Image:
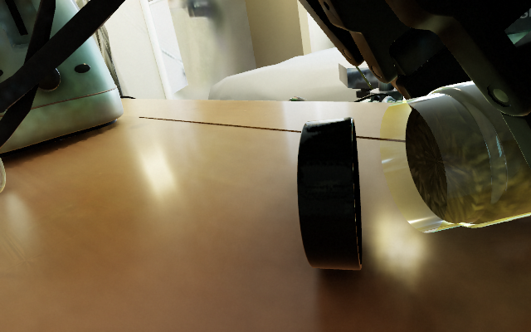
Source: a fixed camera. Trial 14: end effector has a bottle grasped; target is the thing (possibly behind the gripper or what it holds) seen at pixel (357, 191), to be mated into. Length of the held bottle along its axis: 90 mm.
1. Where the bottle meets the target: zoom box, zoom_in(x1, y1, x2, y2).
zoom_in(231, 30, 531, 330)
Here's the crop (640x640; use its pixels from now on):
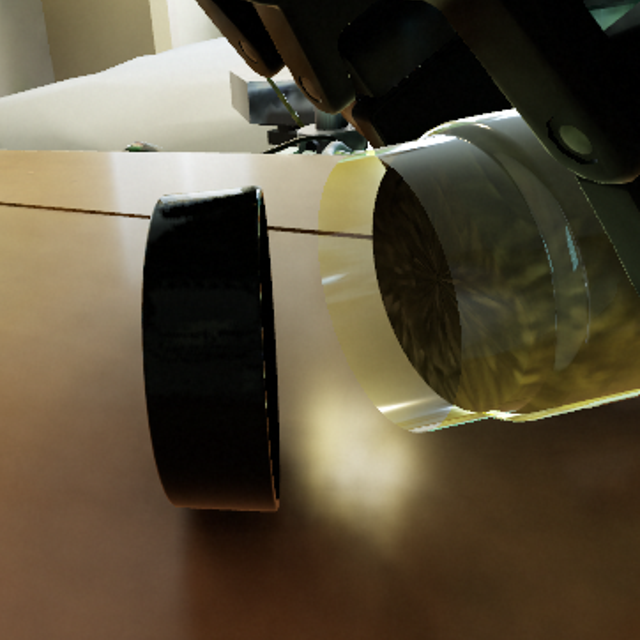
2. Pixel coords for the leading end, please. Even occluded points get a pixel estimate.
(377, 292)
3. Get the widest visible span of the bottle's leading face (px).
287 px
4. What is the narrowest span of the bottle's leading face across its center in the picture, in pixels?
127 px
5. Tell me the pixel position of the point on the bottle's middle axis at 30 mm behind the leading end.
(578, 248)
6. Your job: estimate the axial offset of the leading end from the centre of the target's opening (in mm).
14.7 mm
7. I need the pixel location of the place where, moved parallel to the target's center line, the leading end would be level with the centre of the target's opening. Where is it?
(270, 297)
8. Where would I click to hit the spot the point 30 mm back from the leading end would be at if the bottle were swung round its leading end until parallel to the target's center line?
(625, 280)
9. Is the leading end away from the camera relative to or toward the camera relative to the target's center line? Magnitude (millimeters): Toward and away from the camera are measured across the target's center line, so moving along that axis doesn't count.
Can't tell exactly from this view: probably between 4.0 mm toward and 16.0 mm away. I'd look again from closer, or from another side.
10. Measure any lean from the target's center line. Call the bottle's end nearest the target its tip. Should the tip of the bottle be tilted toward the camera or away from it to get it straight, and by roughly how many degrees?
Away from the camera, 19°
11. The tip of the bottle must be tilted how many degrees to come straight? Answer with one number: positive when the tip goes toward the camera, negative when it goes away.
-19°
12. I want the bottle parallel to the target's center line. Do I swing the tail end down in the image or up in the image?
Down
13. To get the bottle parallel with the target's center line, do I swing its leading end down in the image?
No
